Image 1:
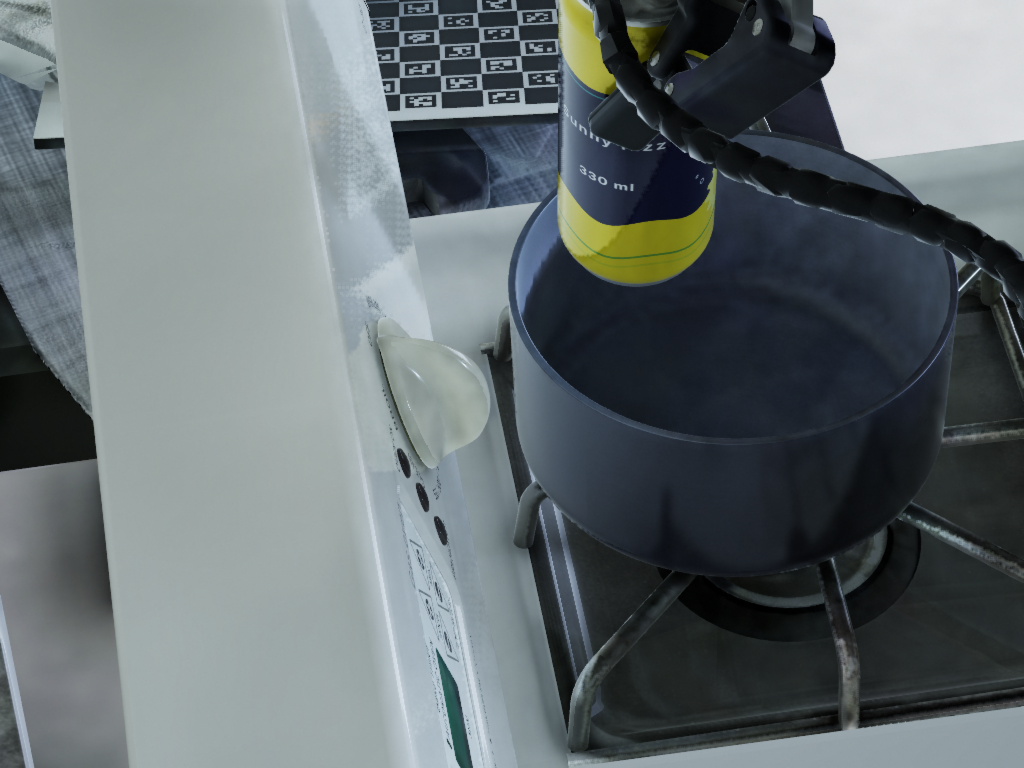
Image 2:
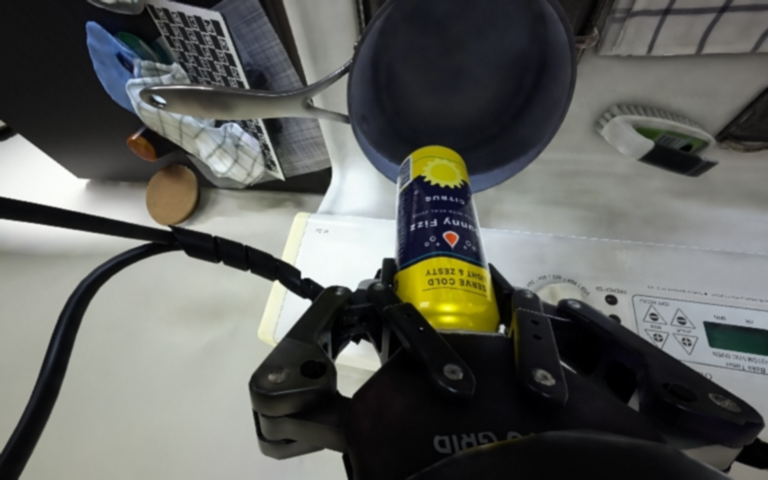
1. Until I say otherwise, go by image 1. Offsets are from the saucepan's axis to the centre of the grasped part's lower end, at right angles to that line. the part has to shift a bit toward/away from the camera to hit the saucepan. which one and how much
toward, 2.3 mm

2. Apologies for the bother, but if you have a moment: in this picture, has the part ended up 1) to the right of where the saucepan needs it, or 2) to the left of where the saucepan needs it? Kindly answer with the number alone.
2

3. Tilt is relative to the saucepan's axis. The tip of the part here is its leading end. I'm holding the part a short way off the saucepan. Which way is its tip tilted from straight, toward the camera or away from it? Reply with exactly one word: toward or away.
away
